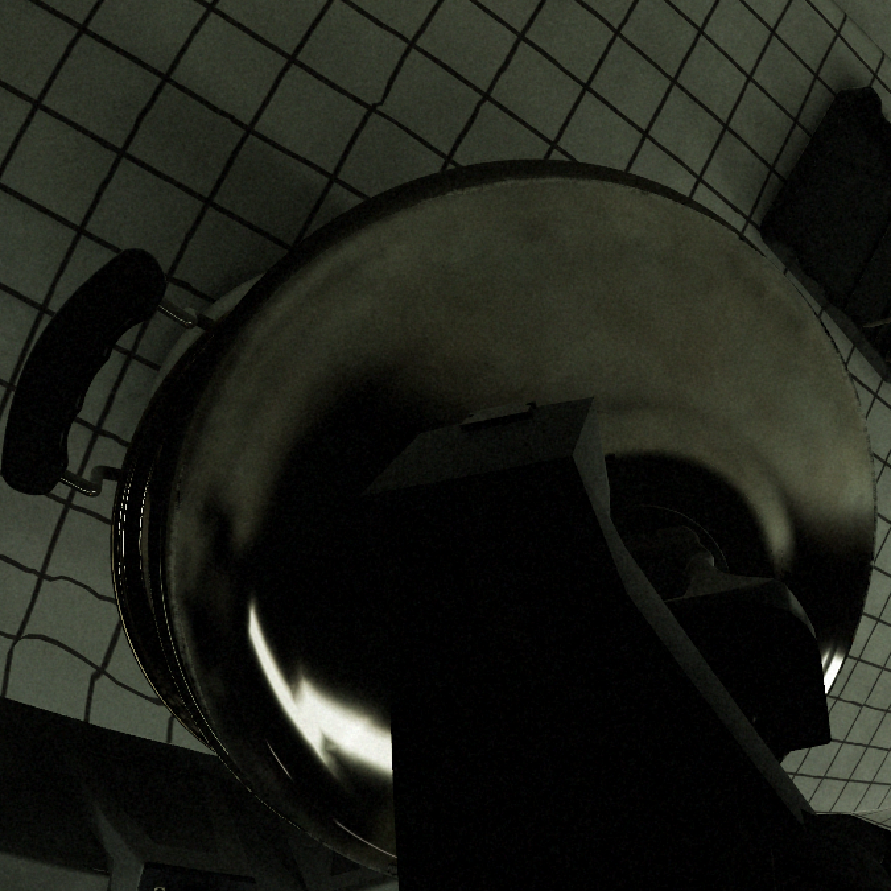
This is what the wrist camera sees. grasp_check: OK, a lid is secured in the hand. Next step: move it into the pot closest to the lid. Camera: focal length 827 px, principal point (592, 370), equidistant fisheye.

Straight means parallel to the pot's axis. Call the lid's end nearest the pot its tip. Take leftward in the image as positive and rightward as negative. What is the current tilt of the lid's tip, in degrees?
-7°
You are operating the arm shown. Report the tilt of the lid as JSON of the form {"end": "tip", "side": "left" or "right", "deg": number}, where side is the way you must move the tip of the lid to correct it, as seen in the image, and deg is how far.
{"end": "tip", "side": "left", "deg": 7}
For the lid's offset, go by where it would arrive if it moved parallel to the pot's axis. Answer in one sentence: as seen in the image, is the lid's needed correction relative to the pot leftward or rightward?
Its needed correction is leftward.
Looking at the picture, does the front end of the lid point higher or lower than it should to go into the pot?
lower
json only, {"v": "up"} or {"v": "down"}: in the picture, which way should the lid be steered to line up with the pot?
{"v": "down"}
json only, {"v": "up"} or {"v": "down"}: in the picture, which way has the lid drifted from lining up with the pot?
{"v": "up"}
